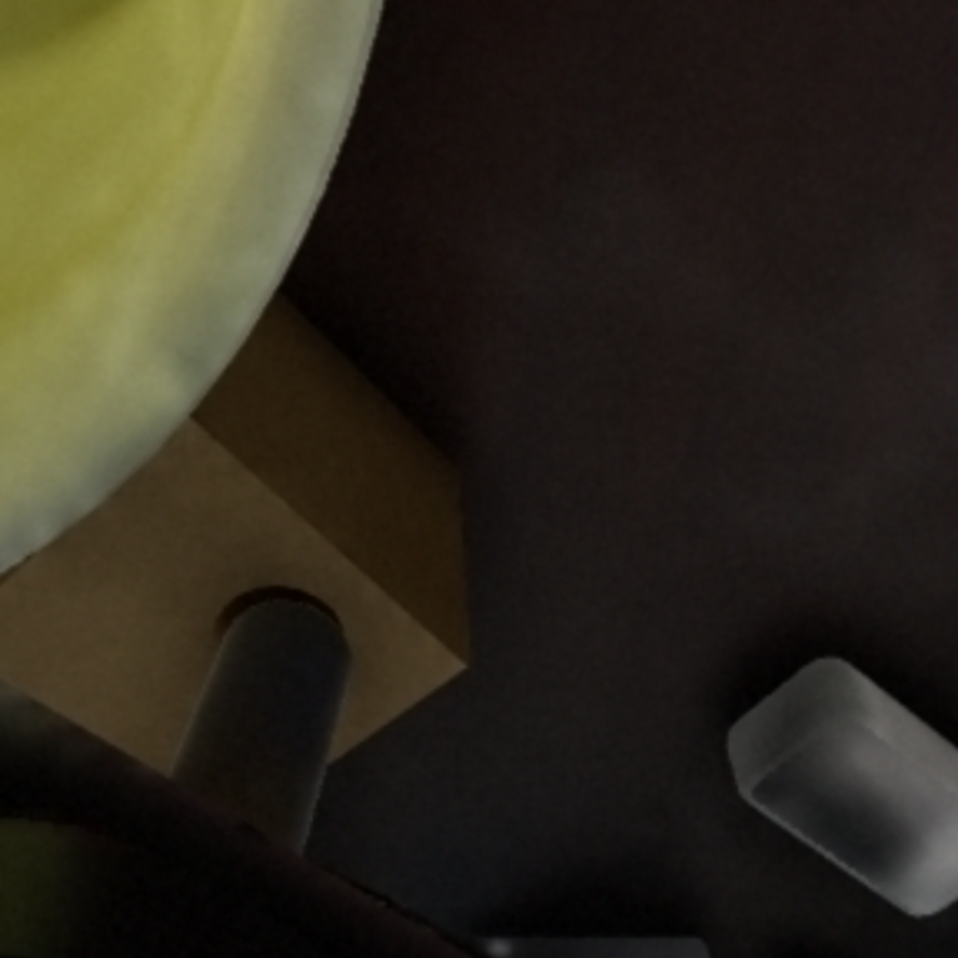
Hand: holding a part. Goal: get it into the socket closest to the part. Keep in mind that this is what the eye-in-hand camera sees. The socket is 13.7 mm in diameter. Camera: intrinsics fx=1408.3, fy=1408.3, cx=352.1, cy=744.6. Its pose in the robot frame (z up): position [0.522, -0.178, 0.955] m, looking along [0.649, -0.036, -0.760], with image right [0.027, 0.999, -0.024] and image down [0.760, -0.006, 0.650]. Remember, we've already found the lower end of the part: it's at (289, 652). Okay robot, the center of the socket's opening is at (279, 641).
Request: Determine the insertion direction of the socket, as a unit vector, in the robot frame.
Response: [0.00, 0.00, -1.00]
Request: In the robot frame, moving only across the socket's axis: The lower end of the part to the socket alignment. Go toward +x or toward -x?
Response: +x
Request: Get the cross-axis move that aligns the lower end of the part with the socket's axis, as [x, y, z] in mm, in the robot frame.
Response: [4.2, -1.7, 0.0]
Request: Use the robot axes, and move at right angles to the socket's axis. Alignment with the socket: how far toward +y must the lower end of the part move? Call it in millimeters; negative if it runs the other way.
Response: -2
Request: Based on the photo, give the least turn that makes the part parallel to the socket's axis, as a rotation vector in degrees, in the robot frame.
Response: [-8, 2, 0]
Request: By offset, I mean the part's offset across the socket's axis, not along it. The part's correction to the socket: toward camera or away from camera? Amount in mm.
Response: Away from camera, 4 mm.
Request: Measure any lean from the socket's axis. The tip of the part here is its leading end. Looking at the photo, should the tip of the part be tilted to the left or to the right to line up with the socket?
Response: To the left.
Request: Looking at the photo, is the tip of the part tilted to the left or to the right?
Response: To the right.
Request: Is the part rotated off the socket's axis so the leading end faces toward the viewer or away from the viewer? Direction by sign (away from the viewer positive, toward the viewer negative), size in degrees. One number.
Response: 1
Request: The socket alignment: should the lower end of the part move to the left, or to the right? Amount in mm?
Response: Left, 1 mm
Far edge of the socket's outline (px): (274, 693)
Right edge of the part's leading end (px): (354, 665)
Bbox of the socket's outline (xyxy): [213, 586, 345, 693]
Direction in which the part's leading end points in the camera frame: [0.16, -0.61, 0.77]
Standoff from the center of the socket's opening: 8 mm
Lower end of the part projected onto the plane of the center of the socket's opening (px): (293, 608)
